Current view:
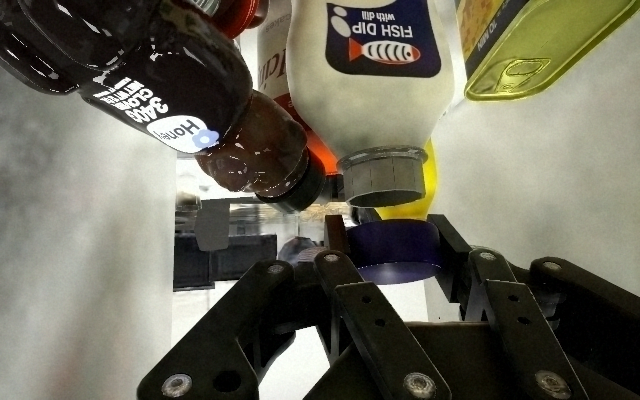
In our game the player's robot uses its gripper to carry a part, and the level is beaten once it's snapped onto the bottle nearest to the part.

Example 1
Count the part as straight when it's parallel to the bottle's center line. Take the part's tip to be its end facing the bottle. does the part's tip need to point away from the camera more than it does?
no

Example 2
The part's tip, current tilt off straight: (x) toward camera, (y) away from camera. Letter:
y
